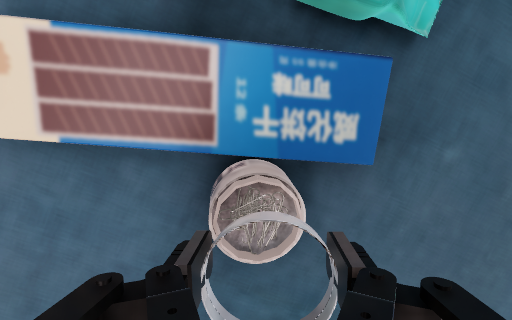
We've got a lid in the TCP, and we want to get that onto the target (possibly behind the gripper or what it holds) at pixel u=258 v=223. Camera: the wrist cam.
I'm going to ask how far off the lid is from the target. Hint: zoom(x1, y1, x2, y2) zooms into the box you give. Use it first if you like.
zoom(150, 70, 400, 320)
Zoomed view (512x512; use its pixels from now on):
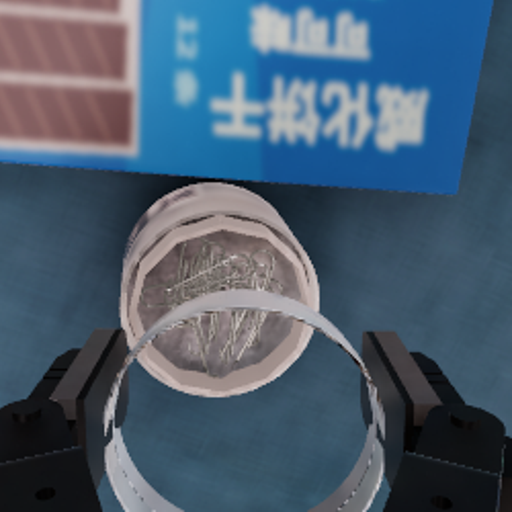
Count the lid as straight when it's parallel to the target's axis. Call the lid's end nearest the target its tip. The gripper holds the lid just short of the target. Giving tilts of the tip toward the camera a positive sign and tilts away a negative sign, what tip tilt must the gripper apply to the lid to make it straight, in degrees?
+7°
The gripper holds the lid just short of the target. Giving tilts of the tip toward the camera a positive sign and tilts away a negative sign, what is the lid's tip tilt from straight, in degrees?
-7°
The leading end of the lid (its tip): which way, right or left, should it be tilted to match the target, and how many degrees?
Left, 7°
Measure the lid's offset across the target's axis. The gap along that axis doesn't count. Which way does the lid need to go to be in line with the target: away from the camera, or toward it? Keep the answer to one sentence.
It needs to go toward the camera.
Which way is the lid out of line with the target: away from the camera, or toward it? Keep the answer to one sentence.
It is out of line away from the camera.
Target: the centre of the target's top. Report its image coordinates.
(223, 313)
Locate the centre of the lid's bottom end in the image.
(243, 411)
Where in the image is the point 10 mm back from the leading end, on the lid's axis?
(243, 435)
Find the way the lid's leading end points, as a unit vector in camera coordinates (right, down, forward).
[0.04, -0.15, 0.99]
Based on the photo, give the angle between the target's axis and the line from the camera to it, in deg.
26
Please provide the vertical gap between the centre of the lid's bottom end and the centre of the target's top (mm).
33
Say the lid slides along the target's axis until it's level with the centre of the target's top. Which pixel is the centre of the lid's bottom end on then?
(225, 342)
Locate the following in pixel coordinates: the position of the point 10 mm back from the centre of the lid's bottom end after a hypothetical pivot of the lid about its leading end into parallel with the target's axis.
(250, 438)
